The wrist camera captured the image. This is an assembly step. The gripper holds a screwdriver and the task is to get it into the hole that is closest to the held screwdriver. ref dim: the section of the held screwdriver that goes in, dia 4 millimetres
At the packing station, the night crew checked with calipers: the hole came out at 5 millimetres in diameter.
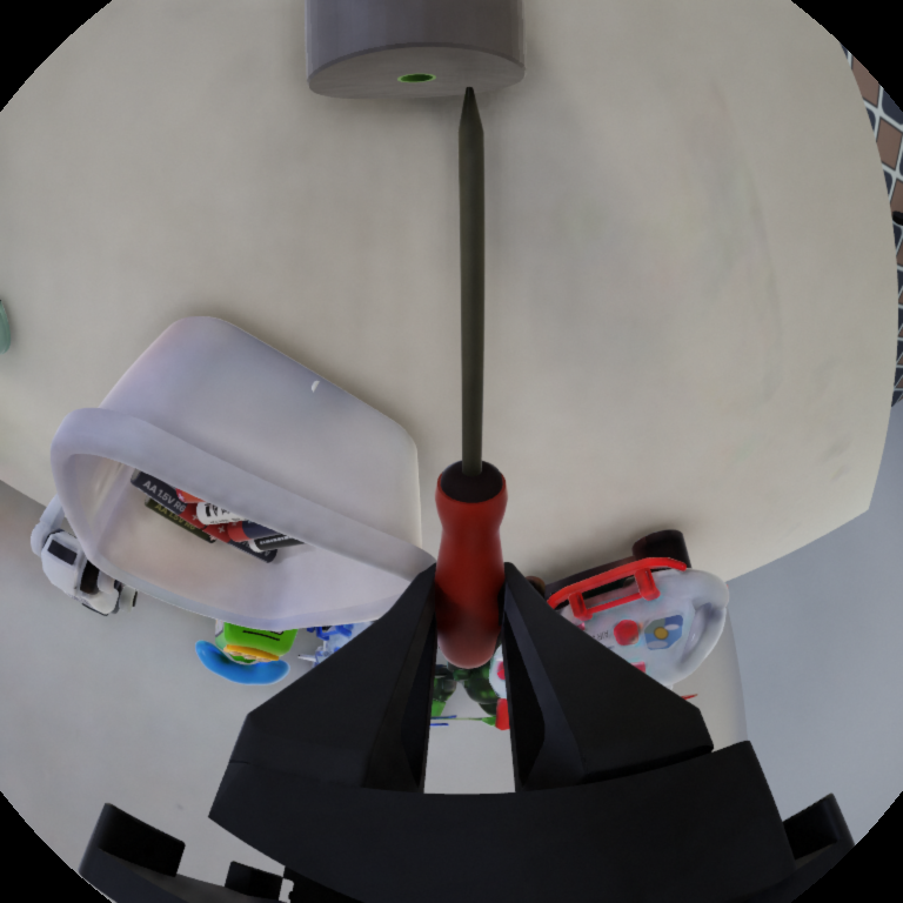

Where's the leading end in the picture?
(469,87)
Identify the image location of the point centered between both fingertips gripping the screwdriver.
(469,577)
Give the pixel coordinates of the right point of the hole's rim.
(433,77)
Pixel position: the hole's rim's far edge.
(417,81)
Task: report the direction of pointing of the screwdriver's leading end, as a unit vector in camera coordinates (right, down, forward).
[-0.02, -0.83, -0.56]
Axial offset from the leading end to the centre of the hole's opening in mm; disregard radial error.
3 mm
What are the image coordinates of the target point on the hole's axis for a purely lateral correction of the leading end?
(417,92)
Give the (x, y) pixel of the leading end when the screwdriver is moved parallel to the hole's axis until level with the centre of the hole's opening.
(469,73)
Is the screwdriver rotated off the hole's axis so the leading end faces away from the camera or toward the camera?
away
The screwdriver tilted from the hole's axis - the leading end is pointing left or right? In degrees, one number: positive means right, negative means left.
0
